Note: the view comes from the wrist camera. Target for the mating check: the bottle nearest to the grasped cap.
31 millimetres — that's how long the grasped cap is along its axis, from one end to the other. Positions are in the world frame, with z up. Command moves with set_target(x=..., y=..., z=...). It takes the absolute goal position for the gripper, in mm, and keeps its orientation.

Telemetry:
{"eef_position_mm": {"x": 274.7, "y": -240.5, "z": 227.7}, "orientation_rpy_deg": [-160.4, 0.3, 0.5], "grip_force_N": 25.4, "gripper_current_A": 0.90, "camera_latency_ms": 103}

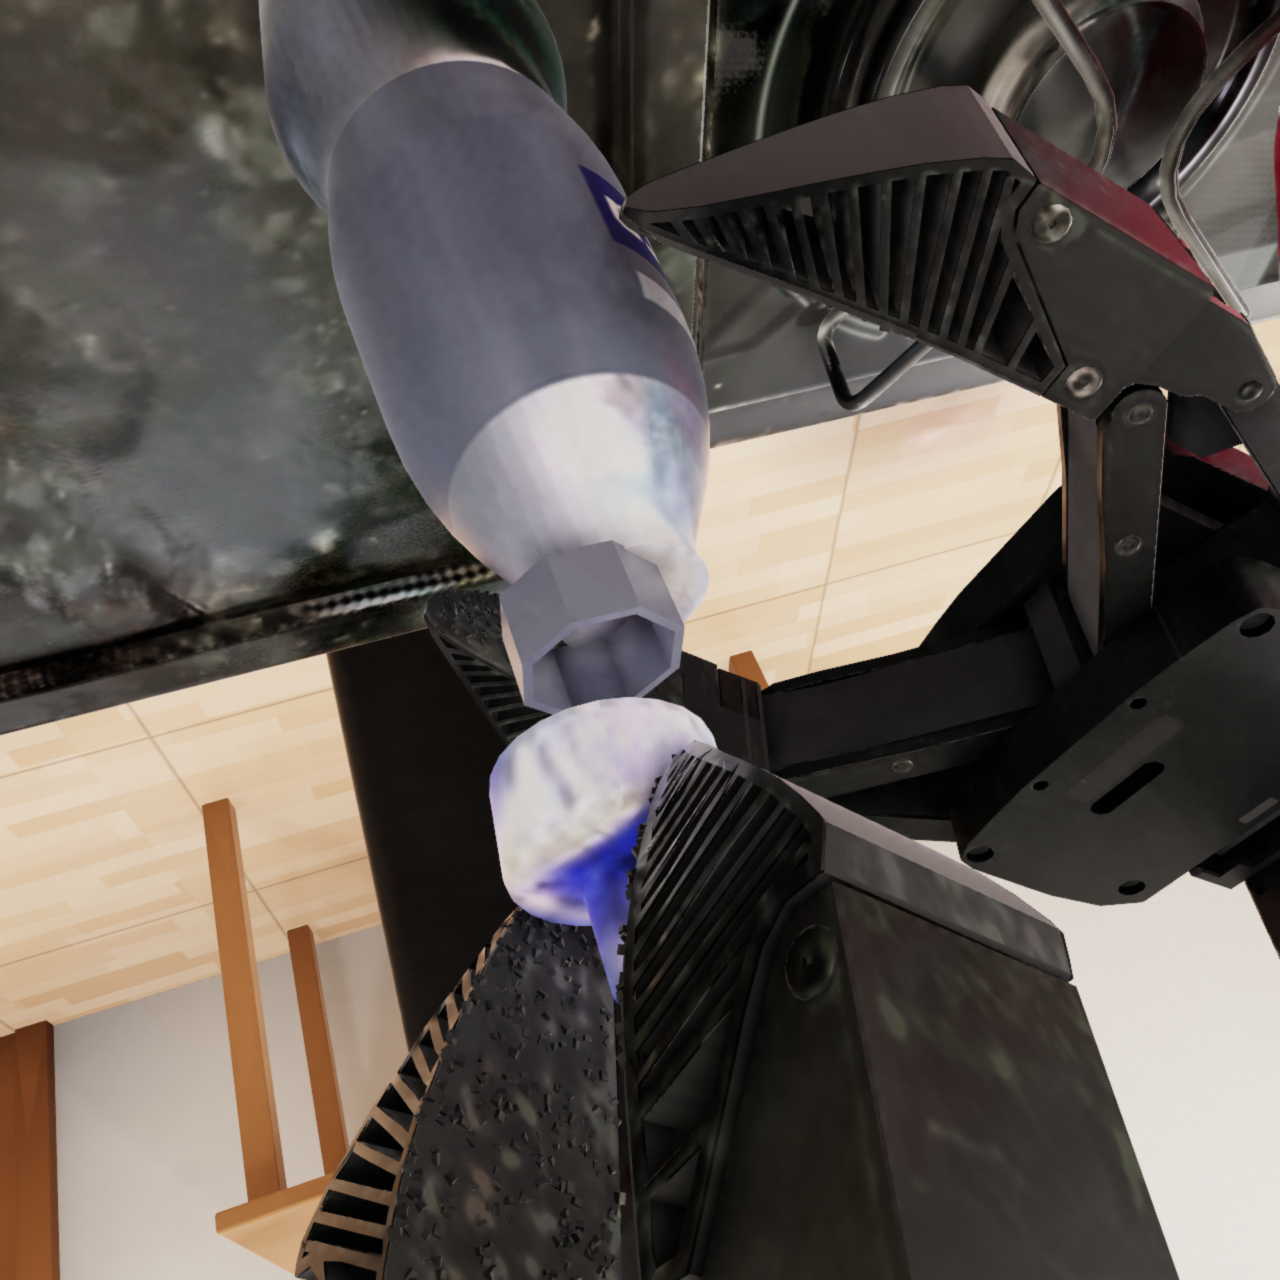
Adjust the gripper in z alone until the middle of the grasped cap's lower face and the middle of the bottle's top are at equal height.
set_target(x=274.7, y=-240.5, z=212.9)
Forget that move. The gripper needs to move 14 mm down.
set_target(x=274.7, y=-240.5, z=213.7)
